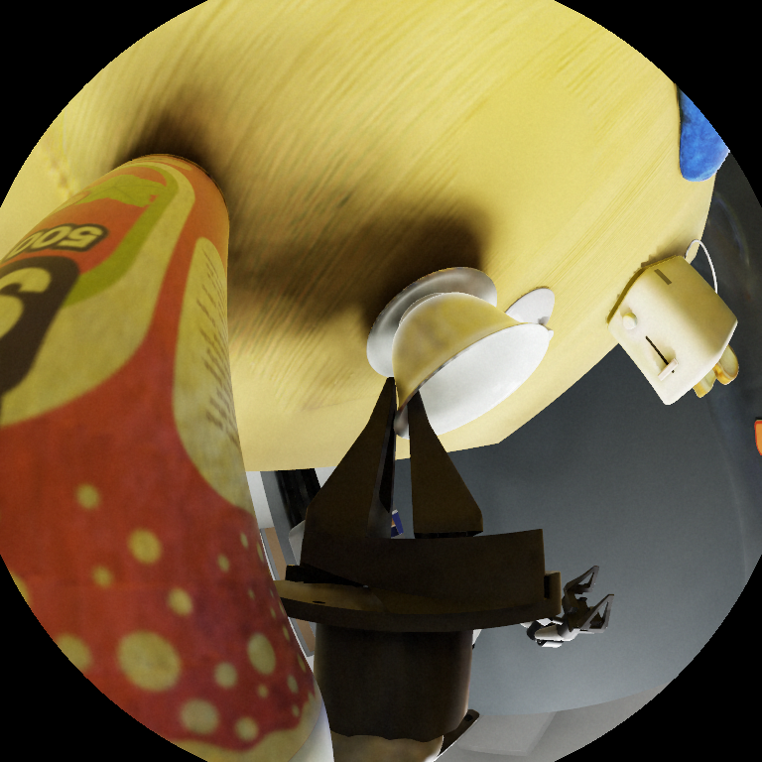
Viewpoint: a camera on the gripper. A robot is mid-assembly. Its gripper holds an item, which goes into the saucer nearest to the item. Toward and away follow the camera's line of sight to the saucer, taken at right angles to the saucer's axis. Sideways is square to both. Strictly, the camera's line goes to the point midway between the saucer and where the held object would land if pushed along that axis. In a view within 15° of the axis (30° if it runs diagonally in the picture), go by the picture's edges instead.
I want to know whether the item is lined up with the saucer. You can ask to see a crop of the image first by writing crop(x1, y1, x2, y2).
crop(300, 220, 560, 480)
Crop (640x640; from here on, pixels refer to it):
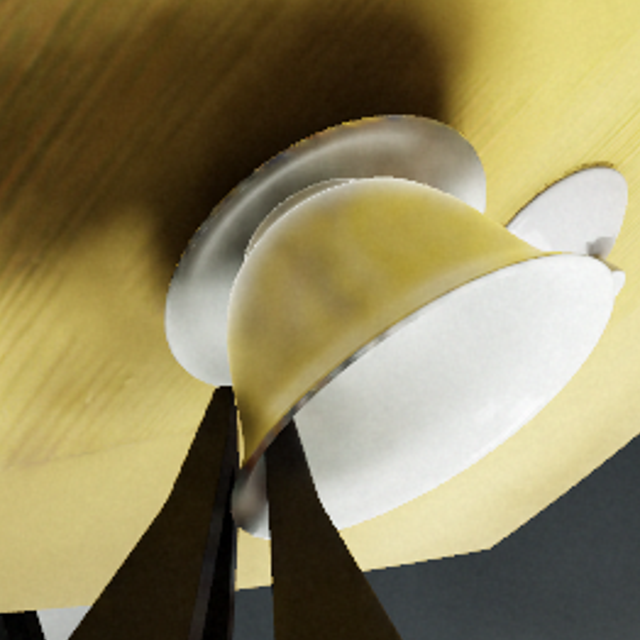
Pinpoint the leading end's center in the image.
(315, 240)
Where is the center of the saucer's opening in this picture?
(339, 272)
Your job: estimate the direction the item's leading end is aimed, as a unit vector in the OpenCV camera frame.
[-0.38, -0.78, 0.50]
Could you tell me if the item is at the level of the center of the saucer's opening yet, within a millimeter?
Yes
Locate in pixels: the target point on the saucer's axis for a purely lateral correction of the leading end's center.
(340, 273)
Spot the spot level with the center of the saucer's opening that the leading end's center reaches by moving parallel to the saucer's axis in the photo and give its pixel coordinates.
(314, 238)
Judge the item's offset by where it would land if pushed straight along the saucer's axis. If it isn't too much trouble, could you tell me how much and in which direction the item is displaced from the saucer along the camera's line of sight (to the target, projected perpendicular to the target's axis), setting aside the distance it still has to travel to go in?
17.5 mm toward the camera
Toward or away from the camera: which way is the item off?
Toward the camera
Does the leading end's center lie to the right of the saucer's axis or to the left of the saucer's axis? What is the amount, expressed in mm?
0.3 mm left
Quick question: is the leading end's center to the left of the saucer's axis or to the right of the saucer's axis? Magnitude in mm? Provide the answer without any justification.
0.3 mm left
